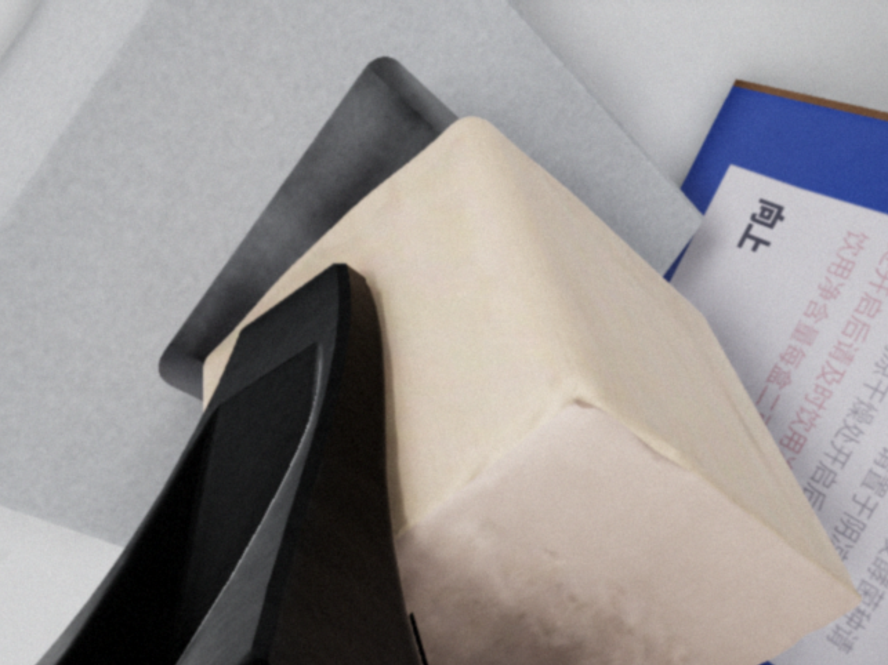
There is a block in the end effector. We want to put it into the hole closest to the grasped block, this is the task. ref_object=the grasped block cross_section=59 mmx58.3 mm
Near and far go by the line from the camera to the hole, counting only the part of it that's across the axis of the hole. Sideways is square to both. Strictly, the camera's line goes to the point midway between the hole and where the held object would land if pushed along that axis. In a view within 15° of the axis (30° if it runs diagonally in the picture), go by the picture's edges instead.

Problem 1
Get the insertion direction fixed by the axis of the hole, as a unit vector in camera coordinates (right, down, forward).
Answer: [-0.55, -0.45, 0.70]
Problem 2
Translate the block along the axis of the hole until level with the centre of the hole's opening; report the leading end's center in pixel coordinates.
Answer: (414, 301)
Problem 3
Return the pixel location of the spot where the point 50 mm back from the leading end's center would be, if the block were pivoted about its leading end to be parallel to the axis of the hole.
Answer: (672, 498)
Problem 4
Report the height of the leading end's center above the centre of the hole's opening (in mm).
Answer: 14 mm
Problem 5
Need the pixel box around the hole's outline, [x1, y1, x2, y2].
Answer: [147, 45, 592, 500]
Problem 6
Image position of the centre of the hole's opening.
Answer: (394, 301)
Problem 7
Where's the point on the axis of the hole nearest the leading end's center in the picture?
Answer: (438, 336)
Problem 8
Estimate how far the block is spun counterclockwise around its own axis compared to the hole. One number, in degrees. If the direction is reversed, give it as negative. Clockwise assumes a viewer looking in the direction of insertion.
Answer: 1.1
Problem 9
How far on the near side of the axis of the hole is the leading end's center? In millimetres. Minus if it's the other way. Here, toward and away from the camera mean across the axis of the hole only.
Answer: -3
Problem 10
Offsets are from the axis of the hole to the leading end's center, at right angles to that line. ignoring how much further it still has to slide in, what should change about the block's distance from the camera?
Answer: make it closer
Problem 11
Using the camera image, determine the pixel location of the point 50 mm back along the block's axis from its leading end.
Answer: (531, 583)
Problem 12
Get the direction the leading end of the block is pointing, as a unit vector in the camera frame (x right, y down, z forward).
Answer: [-0.19, -0.67, 0.72]
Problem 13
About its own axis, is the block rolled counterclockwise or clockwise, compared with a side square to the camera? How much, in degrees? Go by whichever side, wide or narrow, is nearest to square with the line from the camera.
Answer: counterclockwise, 30.4 degrees
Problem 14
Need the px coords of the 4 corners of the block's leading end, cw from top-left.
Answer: (191, 357), (468, 94), (704, 314), (452, 509)
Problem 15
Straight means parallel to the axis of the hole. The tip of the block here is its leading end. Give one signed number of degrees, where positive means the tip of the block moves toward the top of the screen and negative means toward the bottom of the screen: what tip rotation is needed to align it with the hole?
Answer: -22.7
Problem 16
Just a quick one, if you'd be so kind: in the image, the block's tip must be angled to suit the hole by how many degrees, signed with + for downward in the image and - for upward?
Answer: +22.7°
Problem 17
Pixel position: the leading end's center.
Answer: (458, 335)
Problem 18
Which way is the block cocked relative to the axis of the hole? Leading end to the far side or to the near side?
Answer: far side
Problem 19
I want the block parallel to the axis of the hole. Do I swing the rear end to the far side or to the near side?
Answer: far side
